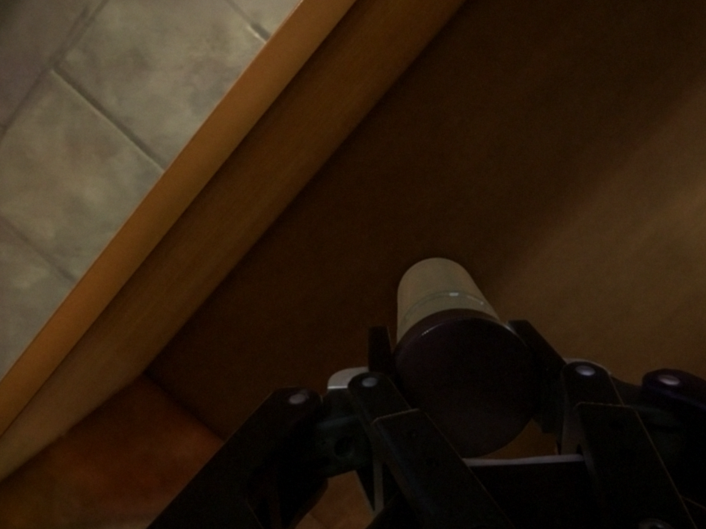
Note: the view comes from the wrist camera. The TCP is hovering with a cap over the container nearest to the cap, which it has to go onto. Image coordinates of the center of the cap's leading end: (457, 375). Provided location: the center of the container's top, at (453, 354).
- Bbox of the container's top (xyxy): [400, 302, 507, 403]
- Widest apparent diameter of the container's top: 107 px
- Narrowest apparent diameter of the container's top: 98 px
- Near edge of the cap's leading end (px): (439, 310)
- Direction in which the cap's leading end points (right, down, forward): [-0.02, -0.15, 0.99]
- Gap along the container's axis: 22.3 mm
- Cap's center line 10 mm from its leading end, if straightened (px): (461, 389)
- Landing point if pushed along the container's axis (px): (450, 349)
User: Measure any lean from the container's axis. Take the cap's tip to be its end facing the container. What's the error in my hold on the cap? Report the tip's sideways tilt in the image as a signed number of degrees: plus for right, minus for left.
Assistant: -5.4°
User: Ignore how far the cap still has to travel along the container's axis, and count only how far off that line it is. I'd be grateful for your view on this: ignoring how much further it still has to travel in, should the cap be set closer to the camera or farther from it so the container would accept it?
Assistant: farther
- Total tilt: 5.4°
